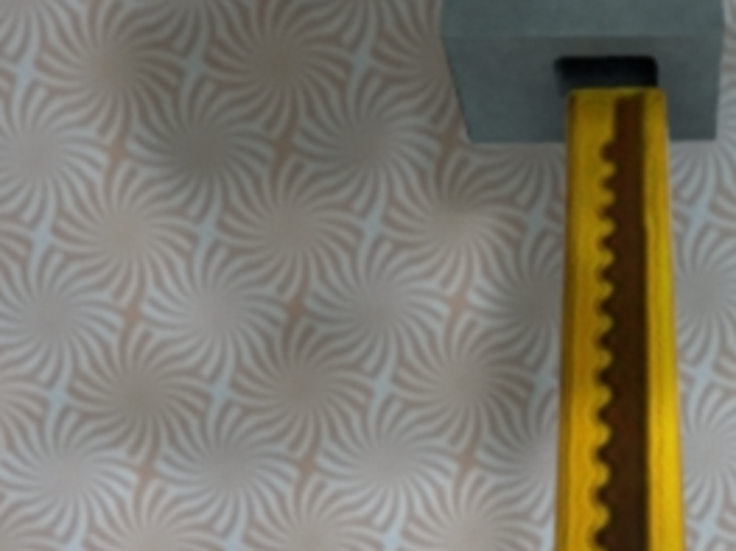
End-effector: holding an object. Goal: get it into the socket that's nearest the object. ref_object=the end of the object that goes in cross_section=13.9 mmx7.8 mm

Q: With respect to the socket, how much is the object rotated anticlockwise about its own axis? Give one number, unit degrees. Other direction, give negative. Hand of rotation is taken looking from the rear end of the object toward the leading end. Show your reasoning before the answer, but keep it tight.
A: Across its leading end, its midline runs from (568, 106) to (665, 104)
Matched to the socket, that would run from (568, 106) to (665, 104)
So it's rolled about 0°
Answer: 0

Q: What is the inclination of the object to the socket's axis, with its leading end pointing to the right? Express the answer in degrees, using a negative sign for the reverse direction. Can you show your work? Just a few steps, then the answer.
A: Leading end at (617, 105)
50 mm back along its center line: (619, 406)
If it were straight, that would be at (617, 429)
The difference has a component of 1.6 px to the right
At about 8.36 px/mm, that's 1.6 / 8.36 = 0.2 mm
Its rear end leans asin(0.2 / 50) = 0° that way
Answer: 0

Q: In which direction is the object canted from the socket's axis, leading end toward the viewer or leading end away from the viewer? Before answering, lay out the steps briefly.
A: If it were straight, the object would be seen about 49° from end-on
It's seen about 42° from end-on
Its rear end leans 49 - 42 = 7° toward the viewer, so its leading end points away from the viewer
Answer: Away

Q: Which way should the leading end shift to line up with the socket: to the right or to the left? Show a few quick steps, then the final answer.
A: Leading end at (617, 105), socket at (606, 78)
Gap along the axis ≈ 3.0 mm
Pushed straight in, it lands at (617, 88)
Its miss has a component of 11.1 px to the right
Scale that way ≈ 6.99 px/mm
Offset = 11.1 / 6.99 = 1.6 mm
Answer: Left
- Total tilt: 7 deg
